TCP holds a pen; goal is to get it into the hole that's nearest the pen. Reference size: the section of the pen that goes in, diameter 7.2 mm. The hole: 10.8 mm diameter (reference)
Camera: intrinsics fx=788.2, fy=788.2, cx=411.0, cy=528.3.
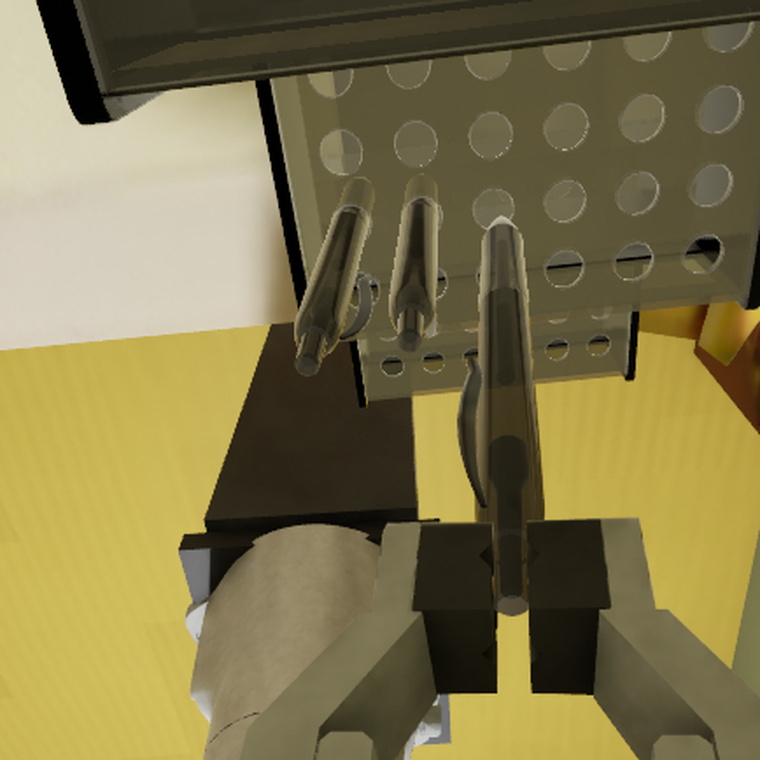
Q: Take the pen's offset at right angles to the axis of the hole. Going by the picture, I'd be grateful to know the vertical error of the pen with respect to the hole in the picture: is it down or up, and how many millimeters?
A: Up, 0.8 mm

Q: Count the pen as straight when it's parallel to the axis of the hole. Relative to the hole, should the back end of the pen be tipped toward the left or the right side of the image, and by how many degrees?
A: Toward the right side, 6 degrees

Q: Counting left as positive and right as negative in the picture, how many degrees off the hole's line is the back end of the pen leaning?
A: 6°

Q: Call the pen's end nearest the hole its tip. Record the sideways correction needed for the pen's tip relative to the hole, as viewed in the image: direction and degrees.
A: Left, 6°

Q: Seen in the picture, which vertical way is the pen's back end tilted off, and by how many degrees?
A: Down, 5°

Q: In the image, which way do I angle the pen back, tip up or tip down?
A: Tip down
